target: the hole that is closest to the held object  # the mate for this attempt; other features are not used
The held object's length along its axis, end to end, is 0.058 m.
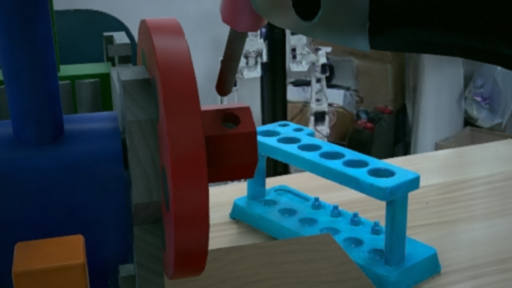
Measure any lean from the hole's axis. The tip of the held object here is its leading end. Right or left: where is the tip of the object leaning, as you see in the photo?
left
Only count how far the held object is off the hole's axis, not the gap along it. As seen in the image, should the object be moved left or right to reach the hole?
Right
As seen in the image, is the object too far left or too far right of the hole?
Too far left
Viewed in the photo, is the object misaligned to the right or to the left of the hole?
Left
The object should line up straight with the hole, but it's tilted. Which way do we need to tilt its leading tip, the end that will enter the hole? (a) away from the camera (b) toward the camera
a
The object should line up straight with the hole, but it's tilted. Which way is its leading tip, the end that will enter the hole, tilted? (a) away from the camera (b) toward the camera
b
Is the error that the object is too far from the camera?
Yes
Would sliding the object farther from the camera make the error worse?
Yes
